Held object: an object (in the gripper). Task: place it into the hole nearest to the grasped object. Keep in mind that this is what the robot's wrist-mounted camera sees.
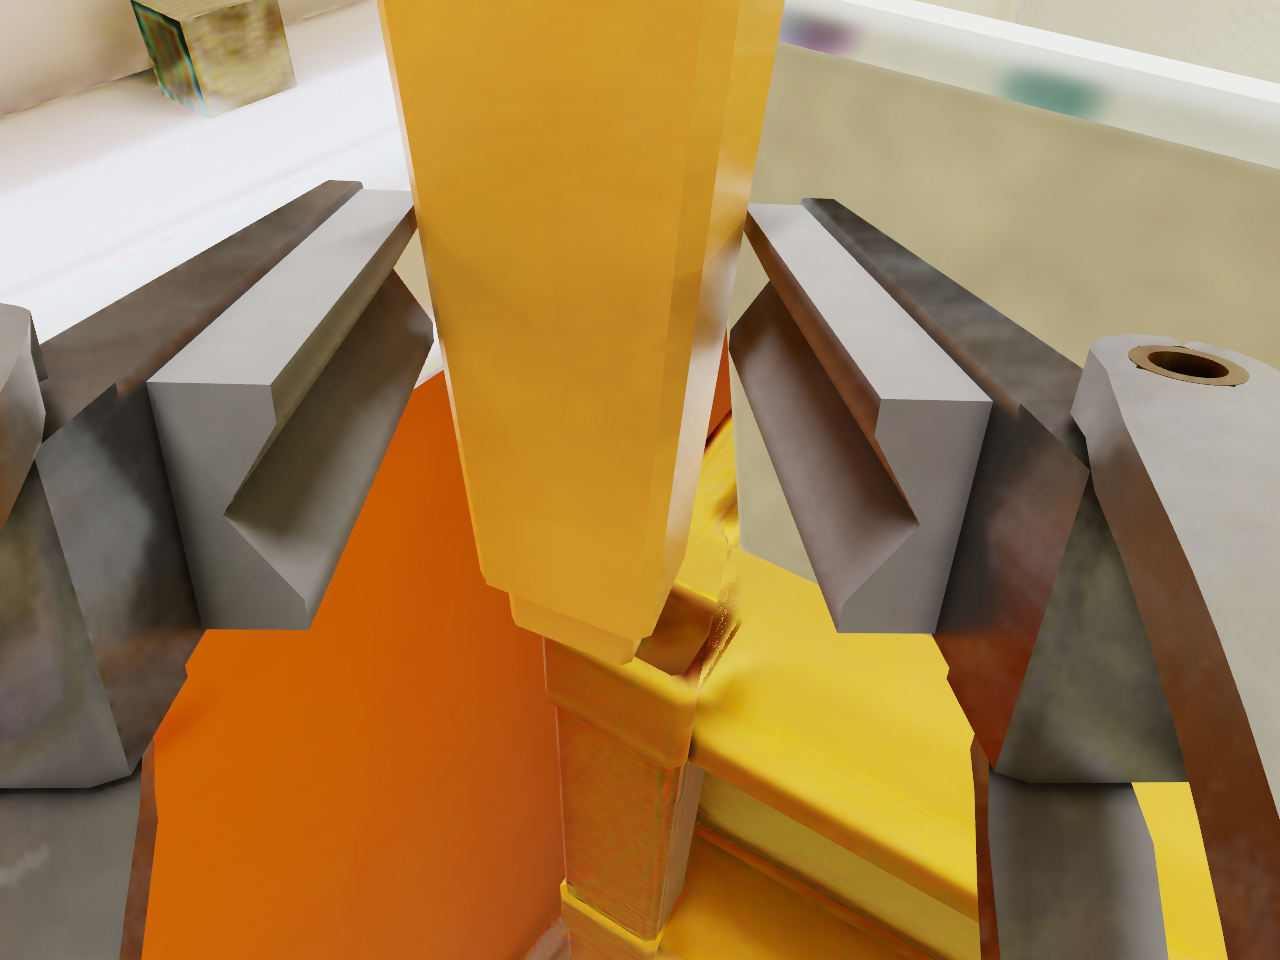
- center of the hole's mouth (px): [642, 619]
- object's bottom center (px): [583, 611]
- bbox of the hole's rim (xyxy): [563, 563, 719, 681]
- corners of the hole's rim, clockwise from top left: [607, 563], [719, 619], [680, 681], [563, 620]
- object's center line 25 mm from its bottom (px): [584, 548]
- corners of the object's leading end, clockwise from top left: [542, 558], [657, 601], [628, 669], [508, 622]
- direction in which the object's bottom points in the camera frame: [-0.05, 0.58, 0.81]
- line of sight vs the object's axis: 27°
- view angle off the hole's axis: 35°
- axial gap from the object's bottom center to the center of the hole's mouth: 2.8 mm
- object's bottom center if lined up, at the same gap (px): [642, 611]
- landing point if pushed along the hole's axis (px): [583, 619]
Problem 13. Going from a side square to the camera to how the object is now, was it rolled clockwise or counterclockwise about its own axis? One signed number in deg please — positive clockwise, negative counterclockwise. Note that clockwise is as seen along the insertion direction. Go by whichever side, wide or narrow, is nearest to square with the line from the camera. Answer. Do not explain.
23
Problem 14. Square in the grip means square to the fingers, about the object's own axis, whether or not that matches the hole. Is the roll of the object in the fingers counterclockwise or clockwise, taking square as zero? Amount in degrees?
23° clockwise
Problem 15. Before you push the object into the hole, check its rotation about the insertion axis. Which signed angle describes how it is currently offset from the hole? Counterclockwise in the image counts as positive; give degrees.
+9°
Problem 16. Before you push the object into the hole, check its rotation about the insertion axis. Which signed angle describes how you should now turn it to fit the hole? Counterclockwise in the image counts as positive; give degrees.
-9°
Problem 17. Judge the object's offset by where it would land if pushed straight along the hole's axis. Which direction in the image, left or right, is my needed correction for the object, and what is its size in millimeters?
Right, 12.0 mm
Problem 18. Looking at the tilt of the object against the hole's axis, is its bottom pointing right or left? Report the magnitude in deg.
1° left
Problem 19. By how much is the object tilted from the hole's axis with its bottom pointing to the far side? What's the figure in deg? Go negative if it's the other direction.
8
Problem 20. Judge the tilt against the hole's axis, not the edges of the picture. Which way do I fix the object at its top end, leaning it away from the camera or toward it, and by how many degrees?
Away from the camera, 8°
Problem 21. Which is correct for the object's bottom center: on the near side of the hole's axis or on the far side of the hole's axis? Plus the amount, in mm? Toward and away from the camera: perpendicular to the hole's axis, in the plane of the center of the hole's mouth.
0.6 mm to the near side
